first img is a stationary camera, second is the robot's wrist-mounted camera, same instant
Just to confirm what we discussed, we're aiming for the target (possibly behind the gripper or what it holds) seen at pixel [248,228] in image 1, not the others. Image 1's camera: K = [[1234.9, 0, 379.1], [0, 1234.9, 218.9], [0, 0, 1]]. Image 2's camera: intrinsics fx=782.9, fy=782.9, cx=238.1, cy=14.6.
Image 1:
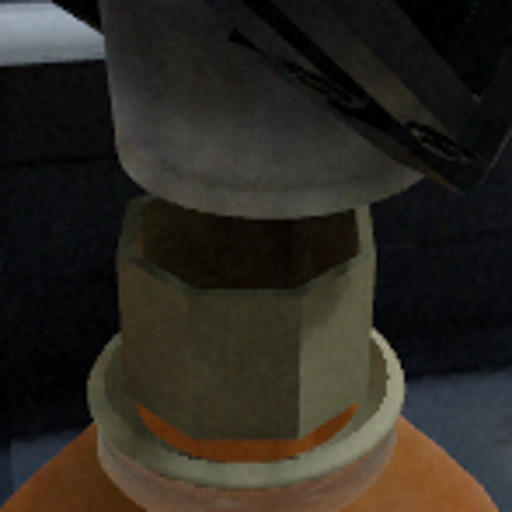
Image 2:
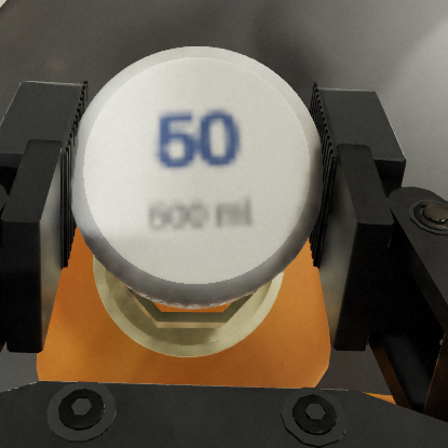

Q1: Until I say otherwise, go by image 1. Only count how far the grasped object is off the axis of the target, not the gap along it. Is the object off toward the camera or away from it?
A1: away
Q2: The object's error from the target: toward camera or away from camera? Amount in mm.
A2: Away from camera, 3.8 mm.
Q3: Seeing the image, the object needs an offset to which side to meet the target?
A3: The left
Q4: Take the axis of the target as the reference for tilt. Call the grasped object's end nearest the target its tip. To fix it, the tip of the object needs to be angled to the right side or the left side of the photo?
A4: It needs to be angled to the left side.
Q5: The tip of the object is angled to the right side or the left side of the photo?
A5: It is angled to the right side.
